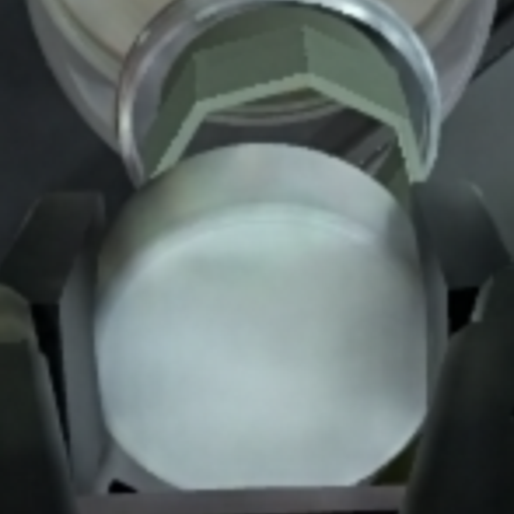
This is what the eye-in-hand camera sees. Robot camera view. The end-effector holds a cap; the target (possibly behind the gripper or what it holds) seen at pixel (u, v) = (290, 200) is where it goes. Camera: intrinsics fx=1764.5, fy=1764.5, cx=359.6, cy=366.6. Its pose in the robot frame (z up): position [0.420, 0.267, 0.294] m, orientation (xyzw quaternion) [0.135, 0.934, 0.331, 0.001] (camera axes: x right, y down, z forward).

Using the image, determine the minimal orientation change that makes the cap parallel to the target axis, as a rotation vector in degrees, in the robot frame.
[-5, 1, 0]
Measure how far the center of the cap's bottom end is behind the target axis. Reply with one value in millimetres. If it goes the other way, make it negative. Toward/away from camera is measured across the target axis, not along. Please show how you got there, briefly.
Leading end at [261, 296], target at [290, 200]
Gap along the axis ≈ 4.2 mm
Pushed straight on, it lands at [260, 272]
Its miss has a component of 69.5 px away from the viewer
Scale that way ≈ 8.14 px/mm
Offset = 69.5 / 8.14 = 8.5 mm
So: 8.5
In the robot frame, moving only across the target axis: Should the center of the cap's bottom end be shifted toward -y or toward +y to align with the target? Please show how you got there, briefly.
Move to the right ≈ 3.7 mm, along [-0.98, 0.21, 0.00]
Move away from the viewer ≈ -8.5 mm, along [0.21, 0.98, 0.00]
y: 3.7 × 0.21 + -8.5 × 0.98 = -7.6 mm
So: -y
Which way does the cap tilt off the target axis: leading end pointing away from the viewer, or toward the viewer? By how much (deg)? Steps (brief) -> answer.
Leading end at [261, 296]
10 mm back along its center line: [264, 349]
If it were straight, that would be at [266, 356]
The difference has a component of 7.2 px toward the viewer
At about 8.14 px/mm, that's 7.2 / 8.14 = 0.9 mm
Its rear end leans asin(0.9 / 10) = 5° that way, so its leading end points away from the viewer
So: 5° away
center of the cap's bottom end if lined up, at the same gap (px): [292, 223]
